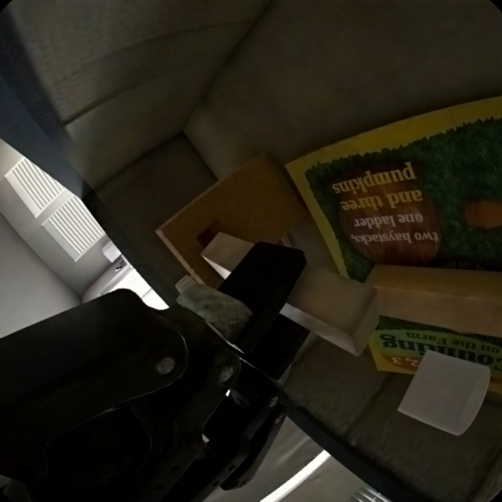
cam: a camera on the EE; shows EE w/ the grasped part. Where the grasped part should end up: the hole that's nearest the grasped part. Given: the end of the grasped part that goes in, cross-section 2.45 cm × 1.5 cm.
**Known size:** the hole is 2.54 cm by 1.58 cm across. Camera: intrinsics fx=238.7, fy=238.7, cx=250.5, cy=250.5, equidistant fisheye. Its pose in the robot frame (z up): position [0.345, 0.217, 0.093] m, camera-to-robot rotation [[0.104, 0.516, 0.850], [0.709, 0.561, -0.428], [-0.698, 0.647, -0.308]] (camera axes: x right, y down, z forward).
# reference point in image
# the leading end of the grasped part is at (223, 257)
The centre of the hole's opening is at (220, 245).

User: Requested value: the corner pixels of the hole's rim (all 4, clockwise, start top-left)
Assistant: (195, 237), (217, 218), (243, 254), (223, 272)
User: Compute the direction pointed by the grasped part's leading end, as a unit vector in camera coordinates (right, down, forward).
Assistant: [-0.65, -0.26, 0.71]
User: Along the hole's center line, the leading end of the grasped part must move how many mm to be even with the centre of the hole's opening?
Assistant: 10.7 mm
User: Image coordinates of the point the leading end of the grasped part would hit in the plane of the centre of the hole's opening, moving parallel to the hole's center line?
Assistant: (216, 255)
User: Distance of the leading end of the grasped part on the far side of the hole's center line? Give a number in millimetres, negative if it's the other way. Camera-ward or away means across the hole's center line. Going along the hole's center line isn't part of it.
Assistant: -1.2
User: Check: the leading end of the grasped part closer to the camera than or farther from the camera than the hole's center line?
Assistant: Closer
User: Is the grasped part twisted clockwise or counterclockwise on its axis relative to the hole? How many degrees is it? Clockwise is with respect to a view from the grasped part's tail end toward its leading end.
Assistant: Counterclockwise, 8 degrees
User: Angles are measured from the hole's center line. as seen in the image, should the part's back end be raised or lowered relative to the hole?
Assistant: it should be raised.
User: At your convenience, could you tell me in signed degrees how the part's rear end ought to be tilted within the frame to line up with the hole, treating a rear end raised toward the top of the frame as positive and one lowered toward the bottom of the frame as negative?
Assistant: +8°
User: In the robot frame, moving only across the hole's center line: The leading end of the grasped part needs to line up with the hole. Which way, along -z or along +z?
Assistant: -z
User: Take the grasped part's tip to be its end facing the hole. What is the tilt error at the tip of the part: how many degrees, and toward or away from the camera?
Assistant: 17° toward the camera
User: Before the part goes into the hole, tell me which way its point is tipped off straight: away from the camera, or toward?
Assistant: Toward
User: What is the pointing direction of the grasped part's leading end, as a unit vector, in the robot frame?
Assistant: [0.41, -0.91, 0.07]
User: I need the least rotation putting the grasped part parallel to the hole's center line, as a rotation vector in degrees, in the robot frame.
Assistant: [3, 3, 18]
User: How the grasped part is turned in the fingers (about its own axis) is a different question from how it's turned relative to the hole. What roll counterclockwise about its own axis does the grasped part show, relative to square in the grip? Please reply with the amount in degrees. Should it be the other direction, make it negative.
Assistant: 6
